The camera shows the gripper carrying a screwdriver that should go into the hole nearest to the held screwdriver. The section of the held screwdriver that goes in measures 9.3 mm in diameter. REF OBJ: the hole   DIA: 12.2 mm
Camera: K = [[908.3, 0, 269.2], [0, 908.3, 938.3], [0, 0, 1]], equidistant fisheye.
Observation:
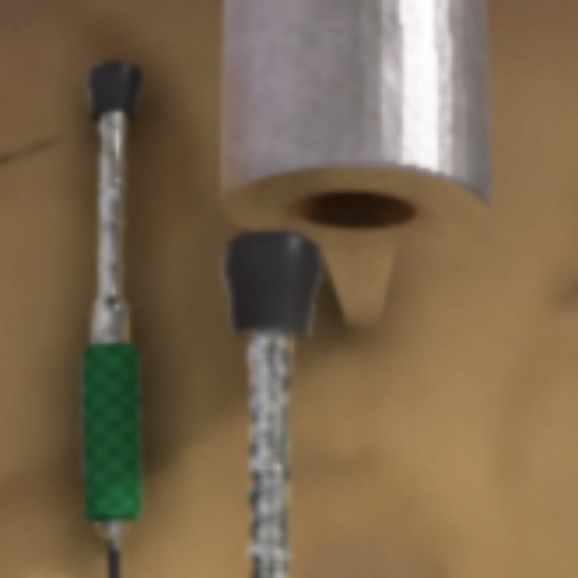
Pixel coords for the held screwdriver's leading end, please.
(272, 242)
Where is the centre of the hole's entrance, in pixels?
(356, 211)
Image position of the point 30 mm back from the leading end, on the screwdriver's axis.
(269, 533)
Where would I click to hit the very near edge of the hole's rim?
(358, 192)
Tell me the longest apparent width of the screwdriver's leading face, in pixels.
96 px
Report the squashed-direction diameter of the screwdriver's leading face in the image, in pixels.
30 px
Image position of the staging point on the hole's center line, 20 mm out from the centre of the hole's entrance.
(354, 388)
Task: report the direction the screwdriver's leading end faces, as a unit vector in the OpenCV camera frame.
[0.01, -0.91, -0.41]
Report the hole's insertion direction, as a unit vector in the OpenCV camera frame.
[0.01, -0.89, -0.45]
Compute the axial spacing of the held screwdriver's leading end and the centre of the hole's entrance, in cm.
0.56 cm
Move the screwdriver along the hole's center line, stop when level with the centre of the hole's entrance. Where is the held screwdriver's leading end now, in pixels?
(272, 192)
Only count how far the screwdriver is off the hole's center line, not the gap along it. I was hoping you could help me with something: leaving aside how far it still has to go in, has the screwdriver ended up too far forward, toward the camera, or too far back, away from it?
forward
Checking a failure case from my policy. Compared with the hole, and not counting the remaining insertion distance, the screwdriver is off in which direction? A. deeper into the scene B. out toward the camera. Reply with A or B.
B
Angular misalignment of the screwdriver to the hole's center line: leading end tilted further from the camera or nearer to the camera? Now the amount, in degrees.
further, 2°
